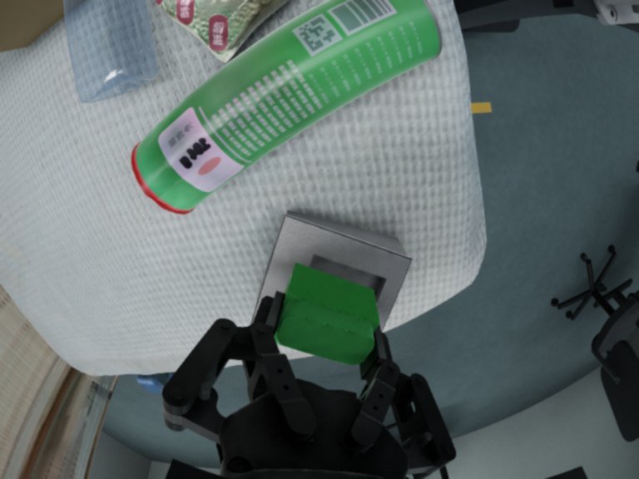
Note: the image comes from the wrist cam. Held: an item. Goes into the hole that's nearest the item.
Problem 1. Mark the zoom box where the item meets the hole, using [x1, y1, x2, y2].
[170, 190, 400, 420]
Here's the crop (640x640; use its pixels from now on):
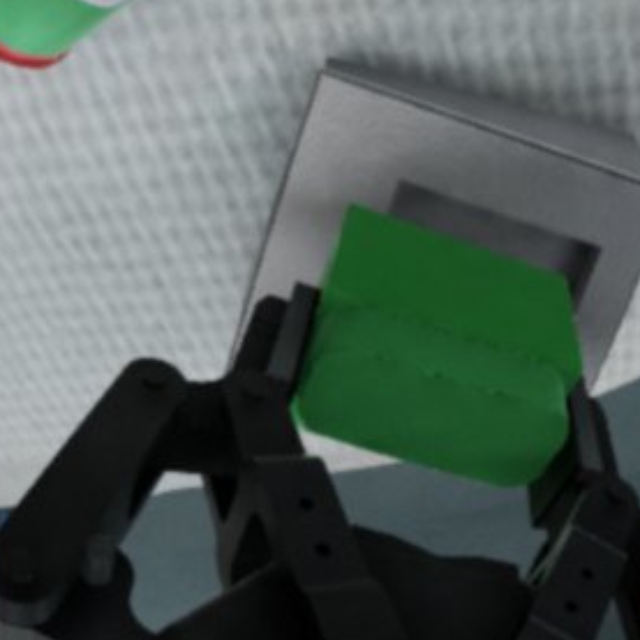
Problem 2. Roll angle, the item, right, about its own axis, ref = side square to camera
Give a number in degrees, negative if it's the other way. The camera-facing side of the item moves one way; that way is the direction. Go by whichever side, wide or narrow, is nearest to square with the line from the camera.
17
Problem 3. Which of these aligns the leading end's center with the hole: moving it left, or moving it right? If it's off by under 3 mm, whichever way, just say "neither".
right
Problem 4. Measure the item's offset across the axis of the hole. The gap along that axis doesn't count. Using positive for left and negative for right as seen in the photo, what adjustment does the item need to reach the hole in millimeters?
-13.1 mm
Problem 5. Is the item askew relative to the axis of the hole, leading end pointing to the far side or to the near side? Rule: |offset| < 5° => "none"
near side
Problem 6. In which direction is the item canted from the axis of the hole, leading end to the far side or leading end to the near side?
near side
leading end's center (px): [421, 325]
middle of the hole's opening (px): [467, 308]
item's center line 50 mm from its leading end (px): [410, 455]
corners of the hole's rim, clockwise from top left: [398, 178], [602, 247], [528, 424], [334, 363]
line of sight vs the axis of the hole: 19°
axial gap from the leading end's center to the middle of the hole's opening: 14.1 mm
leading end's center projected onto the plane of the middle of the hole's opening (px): [422, 308]
